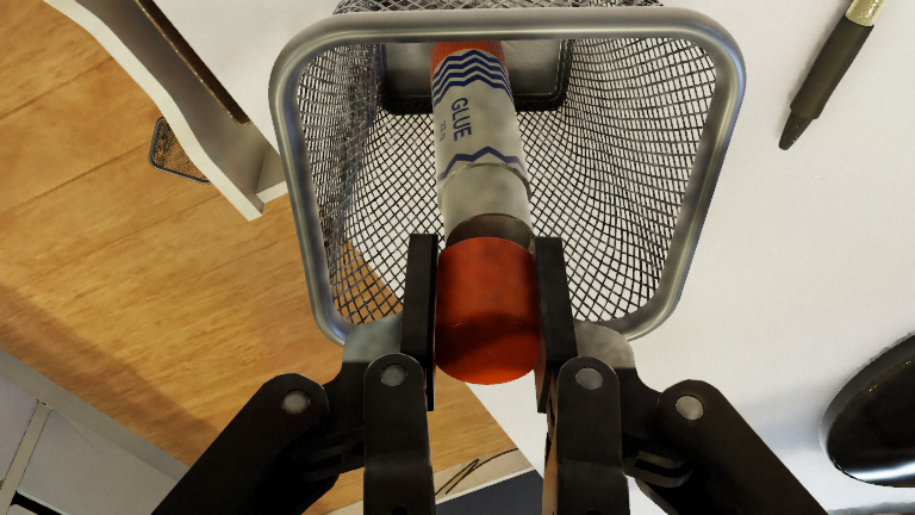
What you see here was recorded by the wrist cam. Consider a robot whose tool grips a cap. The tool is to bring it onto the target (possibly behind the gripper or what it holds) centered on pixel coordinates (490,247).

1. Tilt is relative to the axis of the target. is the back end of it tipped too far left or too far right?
left

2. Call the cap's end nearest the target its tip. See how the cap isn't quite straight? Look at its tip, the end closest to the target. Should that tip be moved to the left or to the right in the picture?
Left

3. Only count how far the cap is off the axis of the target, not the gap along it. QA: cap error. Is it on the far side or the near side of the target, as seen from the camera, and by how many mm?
Far side, 1 mm

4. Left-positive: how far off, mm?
2 mm

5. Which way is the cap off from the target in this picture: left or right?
left

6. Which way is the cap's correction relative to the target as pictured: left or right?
Right
